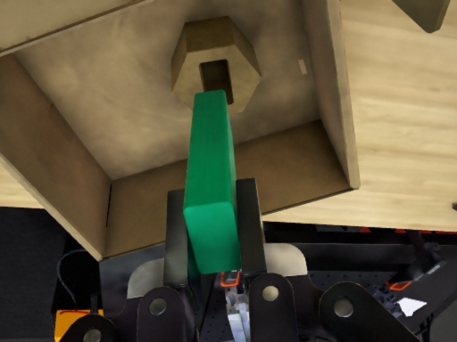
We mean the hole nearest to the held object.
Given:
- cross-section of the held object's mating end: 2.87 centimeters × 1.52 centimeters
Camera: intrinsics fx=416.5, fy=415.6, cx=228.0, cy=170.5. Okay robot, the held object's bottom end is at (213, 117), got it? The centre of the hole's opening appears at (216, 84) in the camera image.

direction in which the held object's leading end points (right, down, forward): [-0.03, -0.54, 0.84]
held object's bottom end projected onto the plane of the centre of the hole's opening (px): (209, 84)
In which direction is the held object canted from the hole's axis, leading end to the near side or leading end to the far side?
far side
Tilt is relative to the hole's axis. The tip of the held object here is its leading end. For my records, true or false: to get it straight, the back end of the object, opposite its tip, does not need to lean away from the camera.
False
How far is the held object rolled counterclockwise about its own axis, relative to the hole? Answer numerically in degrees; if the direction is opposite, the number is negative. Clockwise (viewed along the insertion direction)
+1
